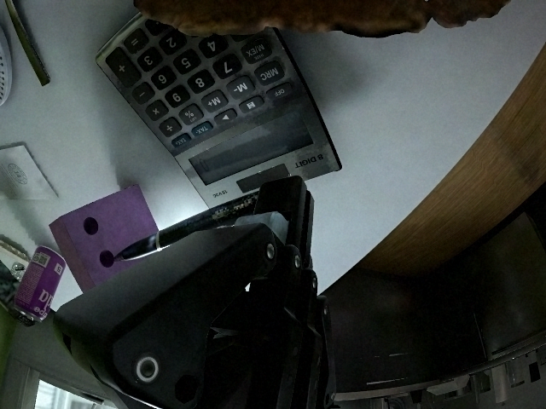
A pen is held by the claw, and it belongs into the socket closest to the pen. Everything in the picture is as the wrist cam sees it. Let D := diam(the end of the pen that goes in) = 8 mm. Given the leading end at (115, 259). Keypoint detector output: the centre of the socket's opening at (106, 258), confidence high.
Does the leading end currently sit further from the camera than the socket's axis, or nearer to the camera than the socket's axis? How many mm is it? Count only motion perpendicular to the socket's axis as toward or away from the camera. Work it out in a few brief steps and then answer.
Leading end at (115, 259), socket at (106, 258)
Gap along the axis ≈ 11.4 mm
Pushed straight in, it lands at (107, 261)
Its miss has a component of 0.2 px nearer to the camera
Scale that way ≈ 1.07 px/mm
Offset = 0.2 / 1.07 = 0.2 mm
Answer: nearer, 0.2 mm

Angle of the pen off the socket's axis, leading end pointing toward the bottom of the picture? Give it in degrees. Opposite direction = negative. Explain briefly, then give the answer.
Leading end at (115, 259)
50 mm back along its center line: (161, 240)
If it were straight, that would be at (158, 247)
The difference has a component of 5.8 px toward the top of the picture
At about 1.67 px/mm, that's 5.8 / 1.67 = 3.5 mm
Its back end leans asin(3.5 / 50) = 4° that way, so its leading end points toward the bottom of the picture
Answer: 4

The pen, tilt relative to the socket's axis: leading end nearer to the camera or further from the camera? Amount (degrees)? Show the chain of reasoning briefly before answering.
If it were straight, the pen would be seen about 33° from end-on
It's seen about 38° from end-on
Its back end leans 38 - 33 = 5° further from the camera, so its leading end points nearer to the camera
Answer: nearer, 5°

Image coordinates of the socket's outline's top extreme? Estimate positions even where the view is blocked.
(104, 250)

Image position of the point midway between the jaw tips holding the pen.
(288, 190)

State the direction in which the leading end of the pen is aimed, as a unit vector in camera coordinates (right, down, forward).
[-0.90, 0.34, 0.28]
